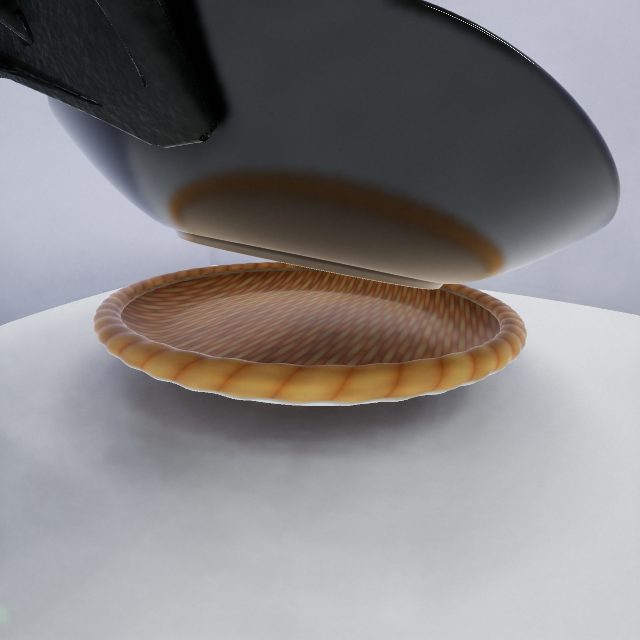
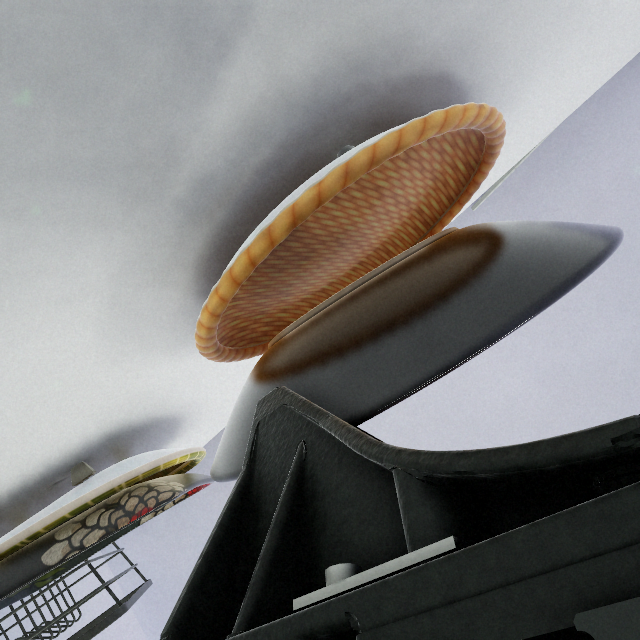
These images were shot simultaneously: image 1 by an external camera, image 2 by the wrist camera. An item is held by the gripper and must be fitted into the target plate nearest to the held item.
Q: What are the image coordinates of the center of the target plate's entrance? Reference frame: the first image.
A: (312, 285)
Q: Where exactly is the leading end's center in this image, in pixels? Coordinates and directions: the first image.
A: (309, 256)
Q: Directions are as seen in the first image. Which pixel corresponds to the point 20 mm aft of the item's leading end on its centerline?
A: (319, 207)
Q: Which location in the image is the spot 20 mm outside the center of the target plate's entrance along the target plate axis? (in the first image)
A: (314, 240)
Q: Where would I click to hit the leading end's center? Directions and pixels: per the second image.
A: (359, 288)
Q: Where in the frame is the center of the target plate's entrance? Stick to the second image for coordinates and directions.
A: (357, 261)
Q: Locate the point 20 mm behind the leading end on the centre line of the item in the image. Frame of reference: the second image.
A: (381, 323)
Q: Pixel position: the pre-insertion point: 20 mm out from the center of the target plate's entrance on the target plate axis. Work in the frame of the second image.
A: (381, 292)
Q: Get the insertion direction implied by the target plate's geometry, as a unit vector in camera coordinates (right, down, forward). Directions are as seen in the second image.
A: [-0.57, -0.79, 0.21]
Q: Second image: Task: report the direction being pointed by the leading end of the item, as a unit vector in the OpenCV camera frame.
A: [-0.53, -0.85, 0.05]
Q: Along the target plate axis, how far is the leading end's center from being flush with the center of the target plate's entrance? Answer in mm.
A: 13.9 mm
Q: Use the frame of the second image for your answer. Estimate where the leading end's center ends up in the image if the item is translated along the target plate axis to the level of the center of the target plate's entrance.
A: (342, 265)
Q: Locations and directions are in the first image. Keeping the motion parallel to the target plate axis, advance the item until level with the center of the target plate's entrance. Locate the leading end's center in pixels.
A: (308, 291)
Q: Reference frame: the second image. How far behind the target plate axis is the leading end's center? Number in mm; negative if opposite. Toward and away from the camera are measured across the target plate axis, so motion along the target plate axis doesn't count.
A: -10.4
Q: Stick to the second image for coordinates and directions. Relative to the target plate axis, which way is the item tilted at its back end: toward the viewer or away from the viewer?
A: Away
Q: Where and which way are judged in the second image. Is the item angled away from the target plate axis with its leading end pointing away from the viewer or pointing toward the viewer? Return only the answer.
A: Toward
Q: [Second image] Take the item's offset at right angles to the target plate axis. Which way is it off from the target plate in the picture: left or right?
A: Left
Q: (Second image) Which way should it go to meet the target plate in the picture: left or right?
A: Right
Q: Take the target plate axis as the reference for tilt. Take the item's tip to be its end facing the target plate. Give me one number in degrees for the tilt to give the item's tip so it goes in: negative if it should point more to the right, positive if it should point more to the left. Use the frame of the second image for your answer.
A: +5°
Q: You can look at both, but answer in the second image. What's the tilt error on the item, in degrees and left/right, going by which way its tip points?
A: 5° right
